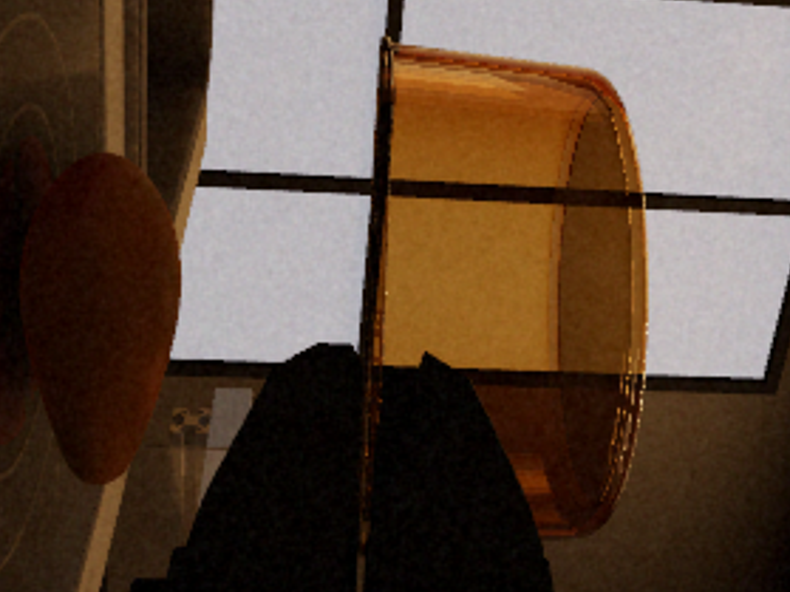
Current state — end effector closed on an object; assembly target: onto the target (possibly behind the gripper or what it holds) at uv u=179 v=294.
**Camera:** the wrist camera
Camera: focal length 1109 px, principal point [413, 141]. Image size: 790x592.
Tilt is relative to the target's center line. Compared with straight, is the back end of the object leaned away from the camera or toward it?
Toward the camera

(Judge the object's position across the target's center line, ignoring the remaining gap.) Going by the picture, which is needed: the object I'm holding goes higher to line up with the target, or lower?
lower

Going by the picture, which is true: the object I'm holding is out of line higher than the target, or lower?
higher
